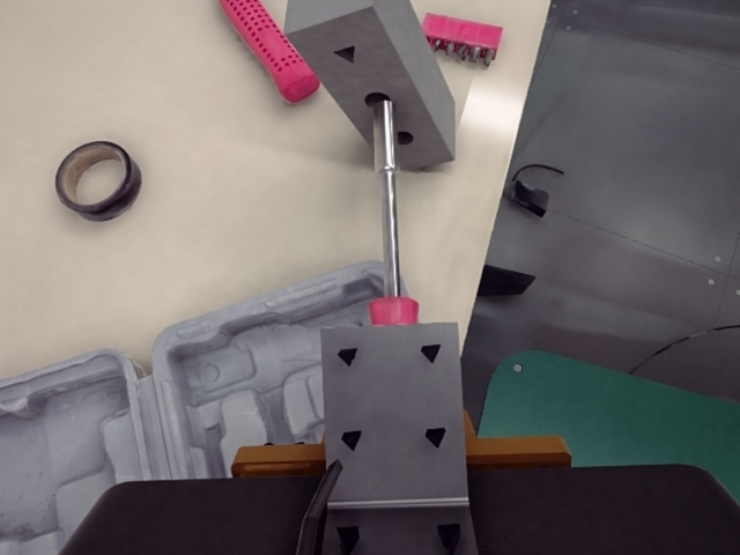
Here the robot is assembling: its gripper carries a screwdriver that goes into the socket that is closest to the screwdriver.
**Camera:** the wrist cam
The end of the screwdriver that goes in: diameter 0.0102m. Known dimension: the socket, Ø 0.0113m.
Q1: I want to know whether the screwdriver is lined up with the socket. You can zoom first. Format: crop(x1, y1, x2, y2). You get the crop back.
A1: crop(310, 70, 430, 190)
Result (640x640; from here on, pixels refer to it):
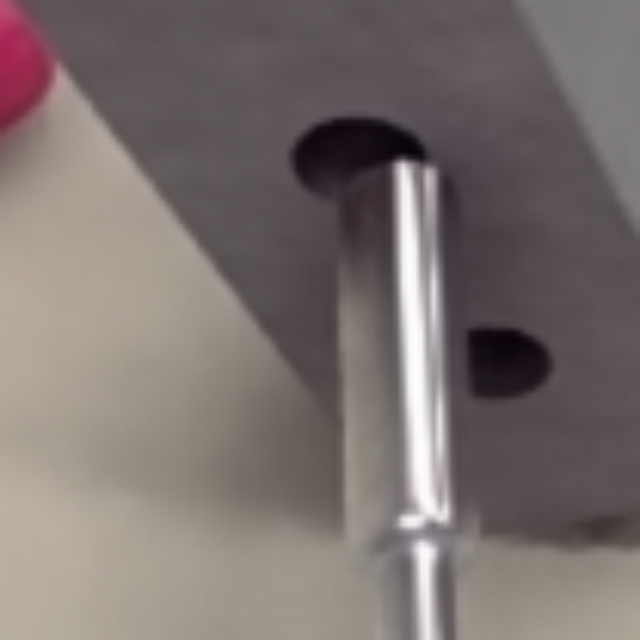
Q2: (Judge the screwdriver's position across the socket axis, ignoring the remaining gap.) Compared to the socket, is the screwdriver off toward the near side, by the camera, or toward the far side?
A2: Toward the far side, 2 mm.
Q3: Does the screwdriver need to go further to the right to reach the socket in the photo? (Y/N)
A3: N
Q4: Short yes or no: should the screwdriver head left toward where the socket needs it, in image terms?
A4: Yes
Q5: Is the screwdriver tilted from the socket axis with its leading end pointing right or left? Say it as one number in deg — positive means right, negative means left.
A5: -5
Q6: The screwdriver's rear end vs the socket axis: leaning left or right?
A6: Right
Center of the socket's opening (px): x=360, y=163
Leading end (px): x=398, y=200
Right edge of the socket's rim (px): x=429, y=166
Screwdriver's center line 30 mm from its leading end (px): x=412, y=523
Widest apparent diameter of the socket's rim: 139 px
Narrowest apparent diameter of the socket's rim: 91 px
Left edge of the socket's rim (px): x=290, y=159
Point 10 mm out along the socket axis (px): x=354, y=268
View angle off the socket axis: 52°
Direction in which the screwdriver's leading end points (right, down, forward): [-0.03, -0.94, 0.33]
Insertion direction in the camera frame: [0.05, -0.94, 0.32]
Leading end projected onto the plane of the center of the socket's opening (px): x=399, y=177
